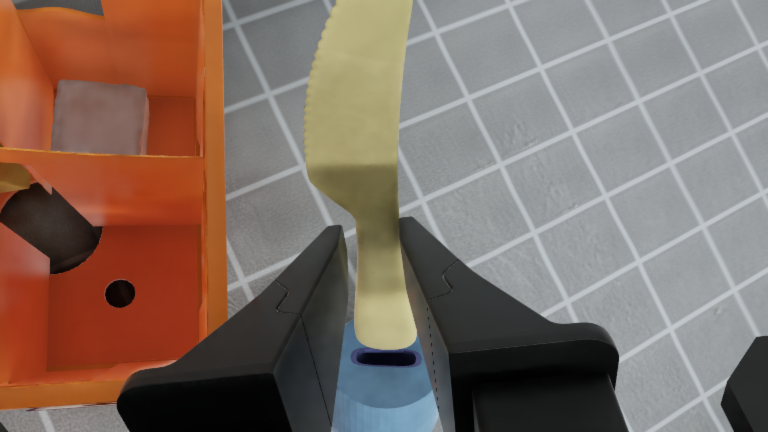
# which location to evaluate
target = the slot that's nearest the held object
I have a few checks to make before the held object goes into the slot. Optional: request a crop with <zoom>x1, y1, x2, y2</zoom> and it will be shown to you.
<zoom>200, 102, 530, 432</zoom>
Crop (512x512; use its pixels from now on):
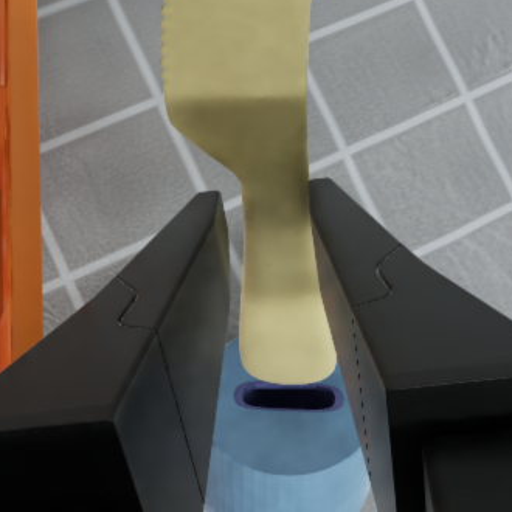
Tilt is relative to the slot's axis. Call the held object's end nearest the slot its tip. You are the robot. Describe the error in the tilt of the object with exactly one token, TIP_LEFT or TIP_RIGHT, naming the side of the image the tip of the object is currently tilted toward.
TIP_RIGHT
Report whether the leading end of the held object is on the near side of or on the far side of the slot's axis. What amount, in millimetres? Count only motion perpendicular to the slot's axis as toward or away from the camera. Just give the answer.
near side, 4.7 mm
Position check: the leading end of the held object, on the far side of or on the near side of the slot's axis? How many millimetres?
near side, 4.7 mm
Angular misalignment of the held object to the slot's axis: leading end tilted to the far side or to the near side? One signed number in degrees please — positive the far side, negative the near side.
+15
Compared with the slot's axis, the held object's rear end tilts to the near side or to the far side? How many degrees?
near side, 15°
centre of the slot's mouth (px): (288, 395)
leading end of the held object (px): (290, 378)
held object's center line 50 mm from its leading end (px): (281, 287)
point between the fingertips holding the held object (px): (274, 199)
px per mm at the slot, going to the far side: 3.3
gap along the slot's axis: 13.8 mm
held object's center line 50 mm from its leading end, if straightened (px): (295, 237)
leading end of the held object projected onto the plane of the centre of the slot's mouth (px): (289, 411)
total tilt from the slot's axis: 15°
